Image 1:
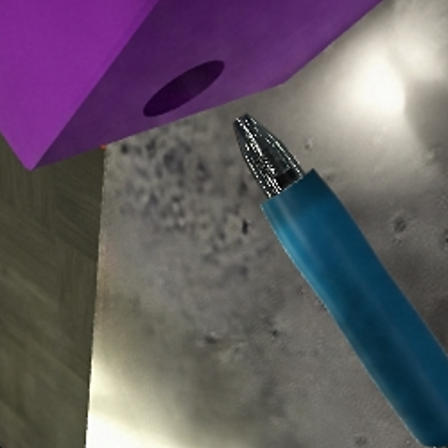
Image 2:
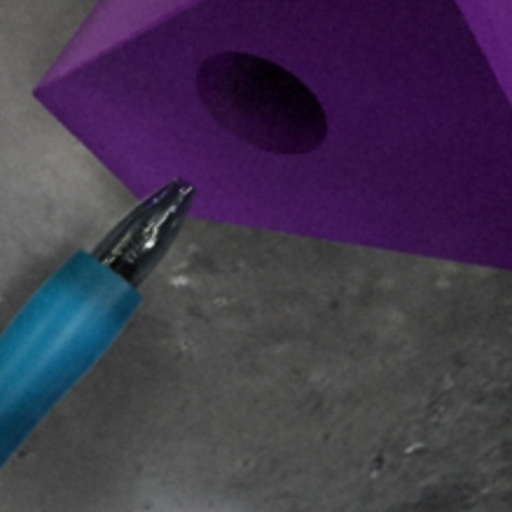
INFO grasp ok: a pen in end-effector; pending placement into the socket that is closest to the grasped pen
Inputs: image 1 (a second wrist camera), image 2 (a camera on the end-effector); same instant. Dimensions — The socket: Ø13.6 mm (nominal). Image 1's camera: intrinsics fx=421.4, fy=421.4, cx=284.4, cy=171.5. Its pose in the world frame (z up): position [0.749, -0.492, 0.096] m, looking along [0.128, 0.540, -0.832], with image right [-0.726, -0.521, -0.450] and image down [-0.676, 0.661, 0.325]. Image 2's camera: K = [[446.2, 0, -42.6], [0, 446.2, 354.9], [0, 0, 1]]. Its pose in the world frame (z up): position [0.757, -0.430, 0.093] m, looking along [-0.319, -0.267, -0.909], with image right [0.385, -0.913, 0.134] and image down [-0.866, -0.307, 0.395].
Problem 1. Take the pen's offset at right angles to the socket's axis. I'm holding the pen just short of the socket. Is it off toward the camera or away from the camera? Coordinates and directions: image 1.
It's off away from the camera.
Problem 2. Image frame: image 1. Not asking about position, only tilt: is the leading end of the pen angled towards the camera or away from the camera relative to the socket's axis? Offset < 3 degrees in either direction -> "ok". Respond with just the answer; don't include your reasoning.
ok
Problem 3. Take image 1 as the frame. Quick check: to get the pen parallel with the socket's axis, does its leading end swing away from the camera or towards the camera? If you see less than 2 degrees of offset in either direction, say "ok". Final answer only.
ok
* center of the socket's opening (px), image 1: [185, 89]
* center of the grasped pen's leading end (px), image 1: [240, 118]
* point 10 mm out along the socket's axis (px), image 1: [224, 147]
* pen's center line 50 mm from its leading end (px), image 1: [429, 395]
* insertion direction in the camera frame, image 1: [-0.56, -0.83, -0.02]
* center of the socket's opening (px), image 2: [255, 107]
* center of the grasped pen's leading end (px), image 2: [186, 185]
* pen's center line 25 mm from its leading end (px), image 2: [39, 358]
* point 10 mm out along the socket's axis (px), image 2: [180, 194]
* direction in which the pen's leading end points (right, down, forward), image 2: [0.60, -0.76, -0.23]
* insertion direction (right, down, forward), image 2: [0.61, -0.76, -0.24]
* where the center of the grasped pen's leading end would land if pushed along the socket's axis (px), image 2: [237, 126]
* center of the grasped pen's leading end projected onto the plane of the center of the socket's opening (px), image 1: [211, 76]
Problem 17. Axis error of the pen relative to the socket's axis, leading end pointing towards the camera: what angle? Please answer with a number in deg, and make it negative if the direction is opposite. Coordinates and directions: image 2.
0
